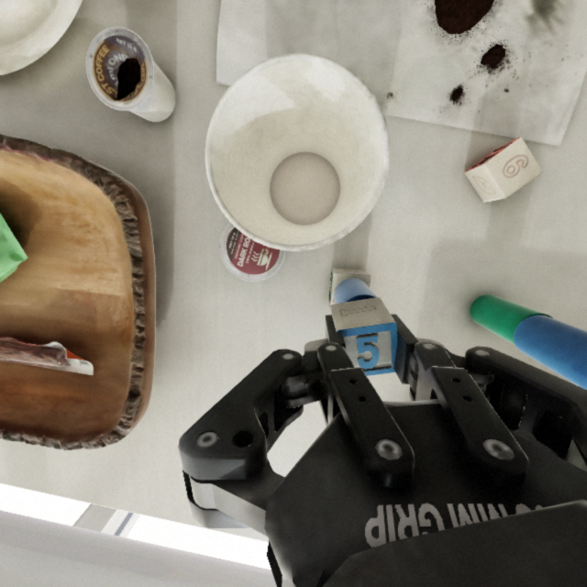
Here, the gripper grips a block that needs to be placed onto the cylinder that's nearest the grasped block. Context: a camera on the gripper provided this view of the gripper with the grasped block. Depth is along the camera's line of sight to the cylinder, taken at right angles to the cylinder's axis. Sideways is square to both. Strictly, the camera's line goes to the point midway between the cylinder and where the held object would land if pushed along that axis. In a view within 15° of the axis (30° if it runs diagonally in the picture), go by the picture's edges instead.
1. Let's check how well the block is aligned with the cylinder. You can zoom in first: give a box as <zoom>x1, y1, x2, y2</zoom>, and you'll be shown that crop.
<zoom>320, 260, 440, 380</zoom>
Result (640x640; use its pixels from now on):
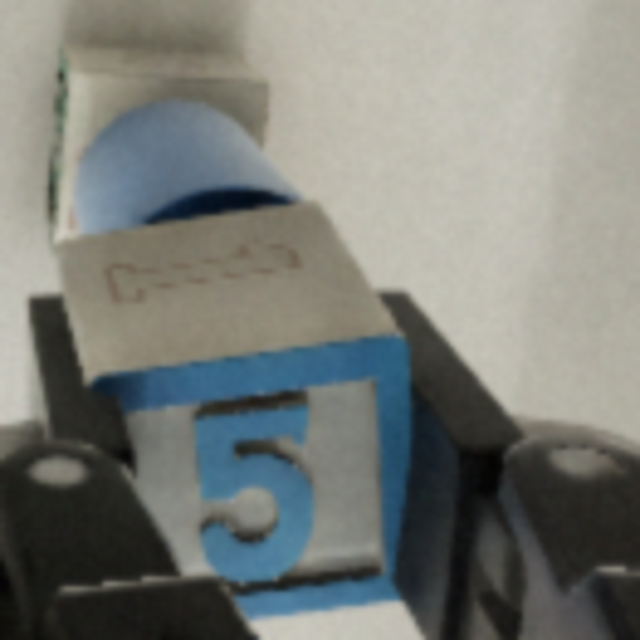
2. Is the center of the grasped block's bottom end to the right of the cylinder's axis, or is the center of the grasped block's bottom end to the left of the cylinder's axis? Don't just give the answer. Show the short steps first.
Leading end at (198, 338), cylinder at (231, 311)
Gap along the axis ≈ 5.2 mm
Pushed straight on, it lands at (192, 324)
Its miss has a component of 40.6 px to the left
Scale that way ≈ 8.81 px/mm
Offset = 40.6 / 8.81 = 4.6 mm
=> left
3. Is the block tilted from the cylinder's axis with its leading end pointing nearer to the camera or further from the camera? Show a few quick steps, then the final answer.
If it were straight, the block would be seen about 19° from end-on
It's seen about 30° from end-on
Its rear end leans 30 - 19 = 11° further from the camera, so its leading end points nearer to the camera
=> nearer
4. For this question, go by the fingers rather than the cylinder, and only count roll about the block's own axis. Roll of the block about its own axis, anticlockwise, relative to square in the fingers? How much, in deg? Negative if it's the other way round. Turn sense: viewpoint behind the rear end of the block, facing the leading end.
8
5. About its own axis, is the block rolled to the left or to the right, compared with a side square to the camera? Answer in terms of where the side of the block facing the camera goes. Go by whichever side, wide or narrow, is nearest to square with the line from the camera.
right
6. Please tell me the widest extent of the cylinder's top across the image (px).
259
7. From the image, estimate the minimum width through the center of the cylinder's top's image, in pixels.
240
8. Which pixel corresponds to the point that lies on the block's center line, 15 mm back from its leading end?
(225, 408)
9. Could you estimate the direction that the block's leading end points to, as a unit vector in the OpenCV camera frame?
[0.02, -0.38, 0.92]
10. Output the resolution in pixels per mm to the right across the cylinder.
8.8
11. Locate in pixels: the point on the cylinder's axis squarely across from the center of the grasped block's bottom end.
(238, 325)
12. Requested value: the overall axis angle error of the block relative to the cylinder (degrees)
11
